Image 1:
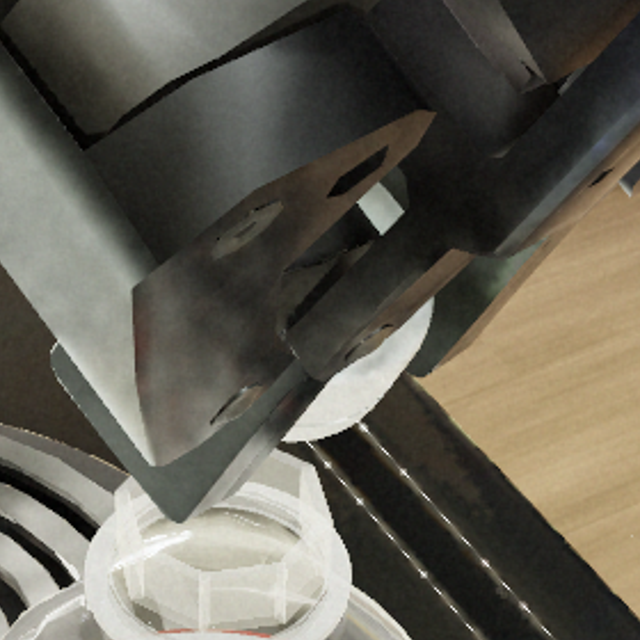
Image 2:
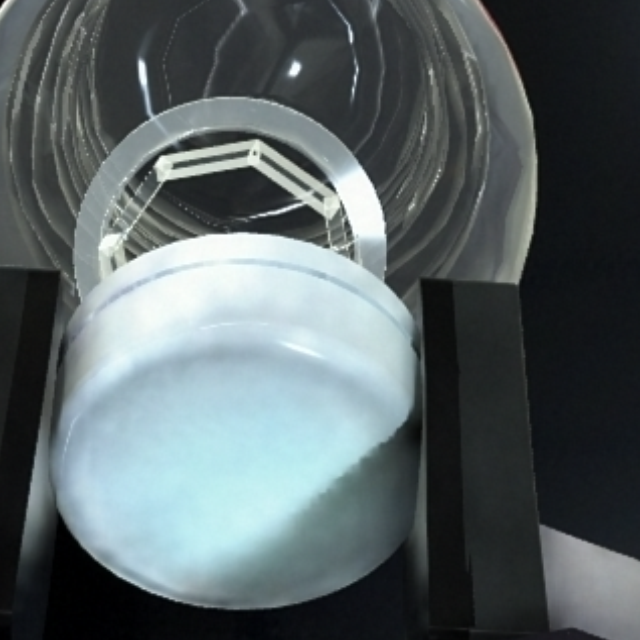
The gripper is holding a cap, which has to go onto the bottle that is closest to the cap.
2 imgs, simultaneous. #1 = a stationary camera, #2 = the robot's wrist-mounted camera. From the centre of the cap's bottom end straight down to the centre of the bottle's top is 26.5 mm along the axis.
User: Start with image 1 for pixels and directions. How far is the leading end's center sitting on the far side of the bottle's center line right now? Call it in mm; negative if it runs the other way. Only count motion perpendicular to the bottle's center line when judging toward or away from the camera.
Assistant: -0.3
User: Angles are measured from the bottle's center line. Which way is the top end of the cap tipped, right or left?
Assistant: It's tipped right.
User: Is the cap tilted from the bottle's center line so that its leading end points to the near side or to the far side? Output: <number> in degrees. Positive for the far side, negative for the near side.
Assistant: +19
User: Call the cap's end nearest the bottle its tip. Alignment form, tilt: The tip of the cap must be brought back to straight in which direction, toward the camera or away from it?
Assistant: The tip must be brought back 19° toward the camera.
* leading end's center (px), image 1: (266, 315)
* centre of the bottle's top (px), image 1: (224, 505)
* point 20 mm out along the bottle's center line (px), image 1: (228, 362)
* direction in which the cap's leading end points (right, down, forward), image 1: [-0.42, 0.44, 0.80]
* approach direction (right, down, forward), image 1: [-0.10, 0.73, 0.68]
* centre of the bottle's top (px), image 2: (227, 278)
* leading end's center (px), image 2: (241, 379)
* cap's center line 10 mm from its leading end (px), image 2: (235, 467)
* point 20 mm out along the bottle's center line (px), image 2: (217, 324)
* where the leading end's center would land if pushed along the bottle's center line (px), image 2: (252, 310)
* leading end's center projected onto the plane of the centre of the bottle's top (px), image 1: (258, 508)
